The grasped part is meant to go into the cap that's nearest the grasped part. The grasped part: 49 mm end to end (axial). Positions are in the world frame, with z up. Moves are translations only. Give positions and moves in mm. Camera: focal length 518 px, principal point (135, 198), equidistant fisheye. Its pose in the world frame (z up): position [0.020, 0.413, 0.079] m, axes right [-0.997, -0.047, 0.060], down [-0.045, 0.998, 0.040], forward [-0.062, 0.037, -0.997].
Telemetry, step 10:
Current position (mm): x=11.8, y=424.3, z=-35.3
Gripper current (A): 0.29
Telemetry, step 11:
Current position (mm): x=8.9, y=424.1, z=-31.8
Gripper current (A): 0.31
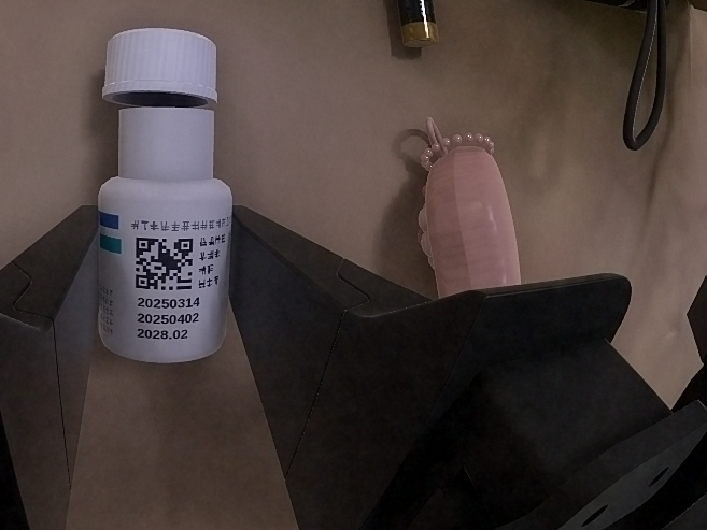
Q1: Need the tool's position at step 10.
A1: x=11.8, y=424.3, z=-35.3
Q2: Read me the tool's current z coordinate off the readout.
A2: -31.8 mm
